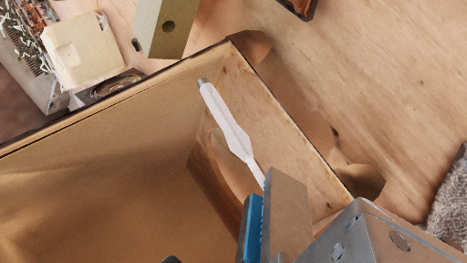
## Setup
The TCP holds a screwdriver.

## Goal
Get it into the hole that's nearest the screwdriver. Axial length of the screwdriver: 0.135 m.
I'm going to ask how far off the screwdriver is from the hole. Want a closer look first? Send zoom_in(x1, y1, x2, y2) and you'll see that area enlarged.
zoom_in(110, 0, 270, 160)
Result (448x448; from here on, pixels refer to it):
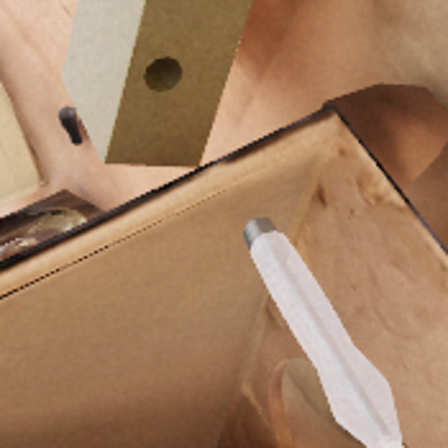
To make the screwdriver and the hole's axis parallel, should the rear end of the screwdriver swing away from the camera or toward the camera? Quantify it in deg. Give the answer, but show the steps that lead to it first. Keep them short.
If it were straight, the screwdriver would be seen about 46° from end-on
It's seen about 42° from end-on
Its rear end leans 46 - 42 = 4° toward the camera, so its leading end points away from the camera
Final answer: 4° away
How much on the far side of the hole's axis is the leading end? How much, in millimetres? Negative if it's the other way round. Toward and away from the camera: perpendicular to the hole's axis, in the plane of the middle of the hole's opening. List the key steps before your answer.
Leading end at [258, 230], hole at [163, 74]
Gap along the axis ≈ 70.6 mm
Pushed straight in, it lands at [166, 76]
Its miss has a component of 2.9 px away from the camera
Scale that way ≈ 2.92 px/mm
Offset = 2.9 / 2.92 = 1.0 mm
Final answer: 1.0
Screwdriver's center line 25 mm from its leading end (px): [295, 291]
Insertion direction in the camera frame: [-0.42, -0.70, 0.58]
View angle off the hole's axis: 37°
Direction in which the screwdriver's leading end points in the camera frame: [-0.40, -0.66, 0.63]
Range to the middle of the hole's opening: 32.7 cm
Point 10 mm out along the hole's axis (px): [174, 94]
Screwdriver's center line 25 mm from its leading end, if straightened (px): [297, 296]
